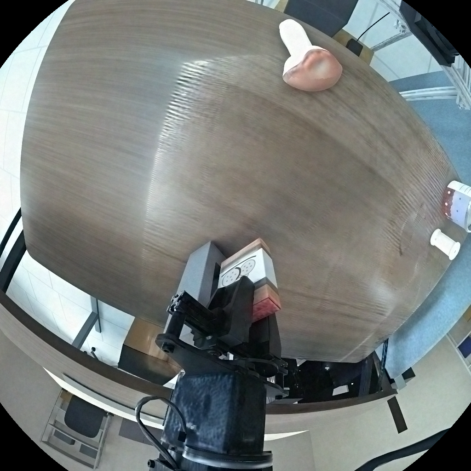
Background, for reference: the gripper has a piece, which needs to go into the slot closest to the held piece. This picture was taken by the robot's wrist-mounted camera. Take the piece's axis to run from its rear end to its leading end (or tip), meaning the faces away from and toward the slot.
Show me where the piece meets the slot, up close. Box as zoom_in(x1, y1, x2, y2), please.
zoom_in(160, 250, 320, 410)
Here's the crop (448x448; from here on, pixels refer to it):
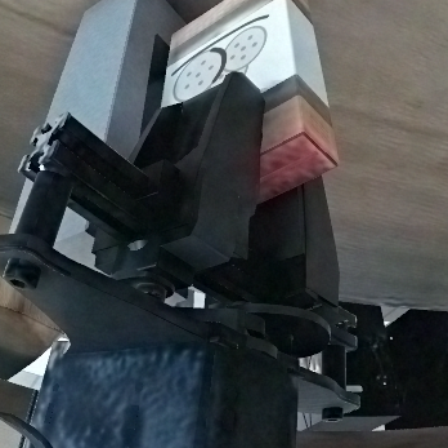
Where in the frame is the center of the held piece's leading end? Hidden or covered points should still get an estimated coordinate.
(176, 121)
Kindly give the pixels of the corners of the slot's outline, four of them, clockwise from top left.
(155, 31), (184, 62), (172, 235), (130, 202)
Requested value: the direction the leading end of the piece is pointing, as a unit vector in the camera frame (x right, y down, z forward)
[-0.78, 0.54, 0.32]
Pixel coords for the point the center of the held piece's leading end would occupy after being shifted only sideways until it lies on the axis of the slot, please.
(172, 114)
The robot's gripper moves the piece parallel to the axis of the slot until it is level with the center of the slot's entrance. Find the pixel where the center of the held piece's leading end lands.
(166, 126)
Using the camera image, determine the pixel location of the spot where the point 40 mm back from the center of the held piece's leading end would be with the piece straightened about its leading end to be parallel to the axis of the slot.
(289, 59)
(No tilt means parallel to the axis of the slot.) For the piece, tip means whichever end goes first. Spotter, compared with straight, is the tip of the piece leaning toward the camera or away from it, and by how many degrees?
Away from the camera, 4°
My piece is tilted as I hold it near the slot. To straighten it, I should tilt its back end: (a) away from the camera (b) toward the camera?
a
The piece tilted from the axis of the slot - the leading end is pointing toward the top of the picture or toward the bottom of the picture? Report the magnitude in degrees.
down, 1 deg
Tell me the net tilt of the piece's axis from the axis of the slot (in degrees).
4 deg
